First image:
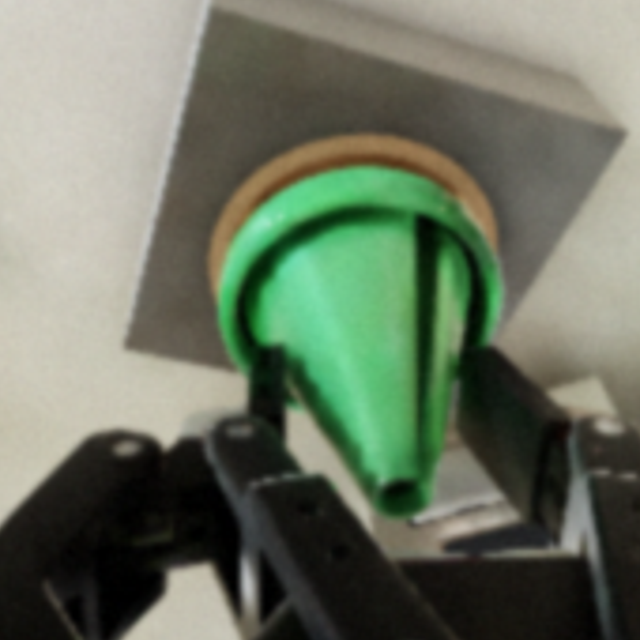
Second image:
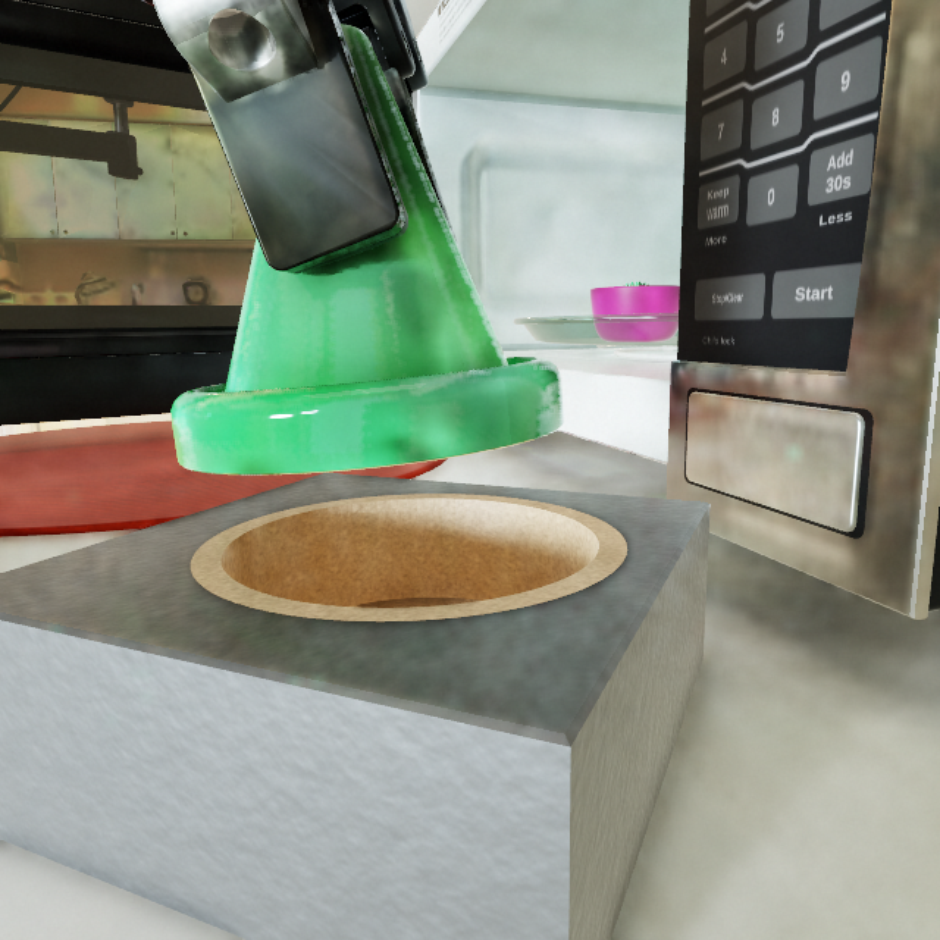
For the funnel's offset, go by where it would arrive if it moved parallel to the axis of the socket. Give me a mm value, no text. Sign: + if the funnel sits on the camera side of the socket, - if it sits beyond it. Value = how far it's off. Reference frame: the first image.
6
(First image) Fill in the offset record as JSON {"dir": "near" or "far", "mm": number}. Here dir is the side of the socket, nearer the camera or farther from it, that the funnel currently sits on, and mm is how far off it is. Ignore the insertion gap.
{"dir": "near", "mm": 6}
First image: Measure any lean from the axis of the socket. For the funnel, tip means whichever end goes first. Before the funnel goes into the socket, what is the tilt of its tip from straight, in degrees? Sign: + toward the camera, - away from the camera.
-4.0°
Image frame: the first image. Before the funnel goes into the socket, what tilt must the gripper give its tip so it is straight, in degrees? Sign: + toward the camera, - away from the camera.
+4.0°
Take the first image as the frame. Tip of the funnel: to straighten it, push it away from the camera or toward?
Toward
